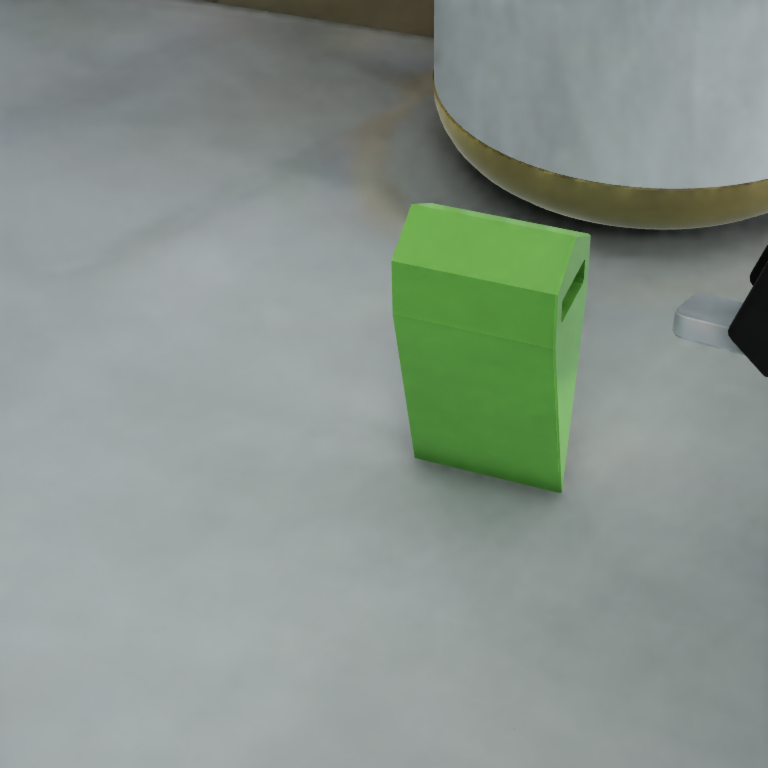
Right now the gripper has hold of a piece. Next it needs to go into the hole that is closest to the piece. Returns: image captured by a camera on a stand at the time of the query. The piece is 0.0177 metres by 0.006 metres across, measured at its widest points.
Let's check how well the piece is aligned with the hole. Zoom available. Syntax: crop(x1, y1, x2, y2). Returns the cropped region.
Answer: crop(488, 140, 768, 420)
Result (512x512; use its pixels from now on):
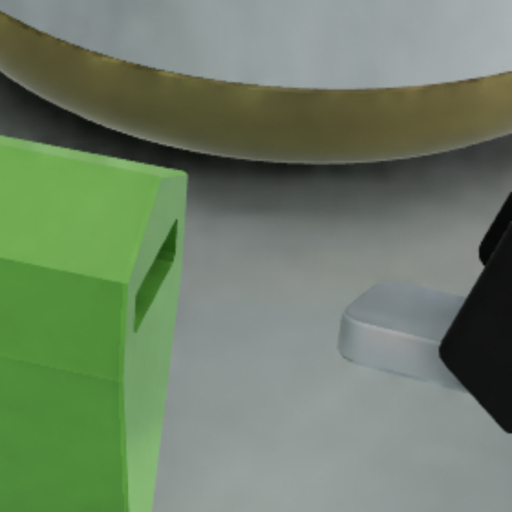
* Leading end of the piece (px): (355, 316)
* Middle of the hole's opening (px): (155, 276)
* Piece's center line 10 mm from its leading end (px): (431, 335)
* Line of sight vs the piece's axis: 74°
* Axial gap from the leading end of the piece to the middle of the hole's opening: 25.9 mm
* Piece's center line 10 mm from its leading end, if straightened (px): (434, 332)
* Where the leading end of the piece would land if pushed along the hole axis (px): (155, 275)
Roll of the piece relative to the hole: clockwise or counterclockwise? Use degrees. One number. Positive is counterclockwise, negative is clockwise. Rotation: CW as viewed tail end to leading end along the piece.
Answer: -16
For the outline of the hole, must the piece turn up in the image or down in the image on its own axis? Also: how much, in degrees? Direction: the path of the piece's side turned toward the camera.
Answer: 16° down
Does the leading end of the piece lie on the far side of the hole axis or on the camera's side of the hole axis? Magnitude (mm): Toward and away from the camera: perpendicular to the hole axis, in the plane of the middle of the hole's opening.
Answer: 0.2 mm to the camera's side
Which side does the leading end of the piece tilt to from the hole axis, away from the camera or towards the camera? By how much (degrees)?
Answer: 8° away
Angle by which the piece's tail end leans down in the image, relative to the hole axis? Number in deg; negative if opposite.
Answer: 2
